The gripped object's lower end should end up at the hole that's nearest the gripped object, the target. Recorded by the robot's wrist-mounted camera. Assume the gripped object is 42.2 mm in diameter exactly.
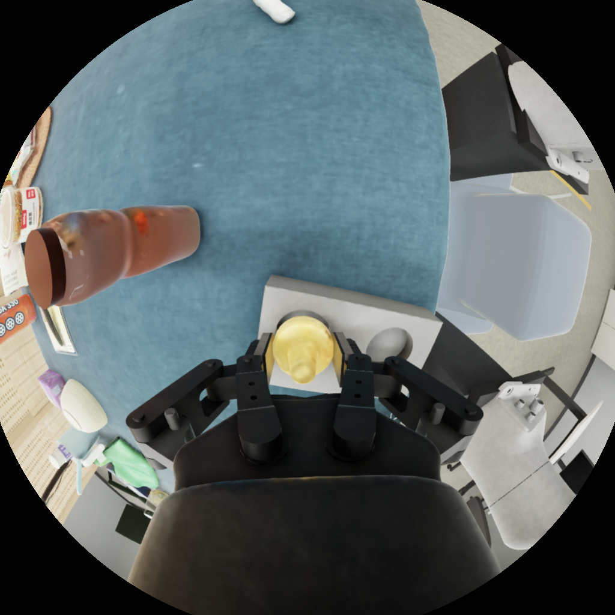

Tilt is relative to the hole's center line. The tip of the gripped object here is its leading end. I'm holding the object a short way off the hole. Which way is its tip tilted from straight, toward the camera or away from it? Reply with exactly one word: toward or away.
away
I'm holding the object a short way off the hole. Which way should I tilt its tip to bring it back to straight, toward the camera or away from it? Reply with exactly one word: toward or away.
toward
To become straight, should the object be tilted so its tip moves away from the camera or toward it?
It should be tilted so its tip moves toward the camera.
